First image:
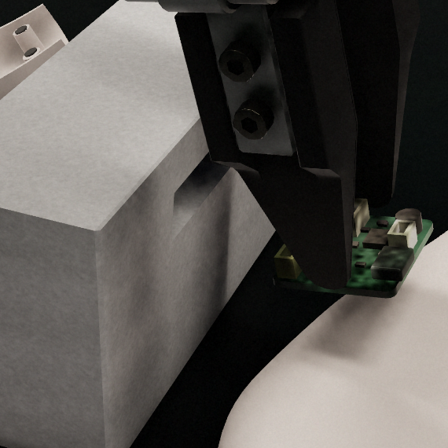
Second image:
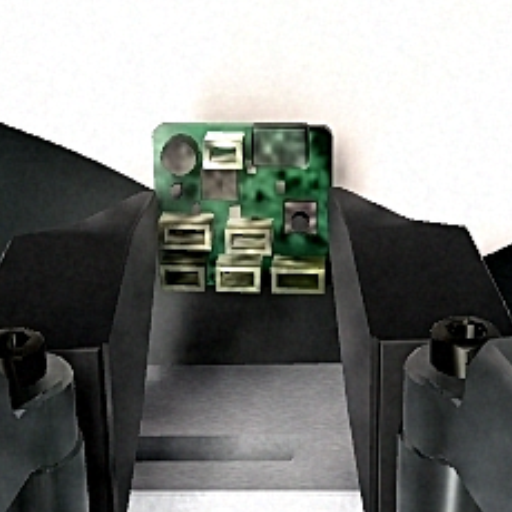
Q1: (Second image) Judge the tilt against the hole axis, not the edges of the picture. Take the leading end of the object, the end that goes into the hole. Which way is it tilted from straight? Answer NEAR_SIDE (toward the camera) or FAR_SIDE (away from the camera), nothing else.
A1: FAR_SIDE
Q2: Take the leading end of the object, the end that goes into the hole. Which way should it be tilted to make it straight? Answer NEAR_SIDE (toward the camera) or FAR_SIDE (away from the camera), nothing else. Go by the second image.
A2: NEAR_SIDE
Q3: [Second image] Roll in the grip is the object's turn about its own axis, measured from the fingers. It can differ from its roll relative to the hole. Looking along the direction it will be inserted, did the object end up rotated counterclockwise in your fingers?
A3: No
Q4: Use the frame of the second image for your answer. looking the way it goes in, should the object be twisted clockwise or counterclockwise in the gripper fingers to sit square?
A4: counterclockwise
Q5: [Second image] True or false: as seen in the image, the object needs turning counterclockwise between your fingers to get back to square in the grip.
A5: True
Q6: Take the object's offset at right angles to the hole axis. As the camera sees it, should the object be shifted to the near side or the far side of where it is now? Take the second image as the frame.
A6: the near side
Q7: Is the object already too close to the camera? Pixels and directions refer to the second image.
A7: No
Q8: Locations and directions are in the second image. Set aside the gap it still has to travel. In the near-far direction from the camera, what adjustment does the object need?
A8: Move it nearer the camera.
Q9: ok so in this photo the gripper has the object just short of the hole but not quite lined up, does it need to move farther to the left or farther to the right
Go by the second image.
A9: farther to the left
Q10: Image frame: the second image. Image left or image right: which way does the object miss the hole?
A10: Image right
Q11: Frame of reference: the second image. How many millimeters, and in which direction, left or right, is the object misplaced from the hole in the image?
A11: 7.3 mm, right
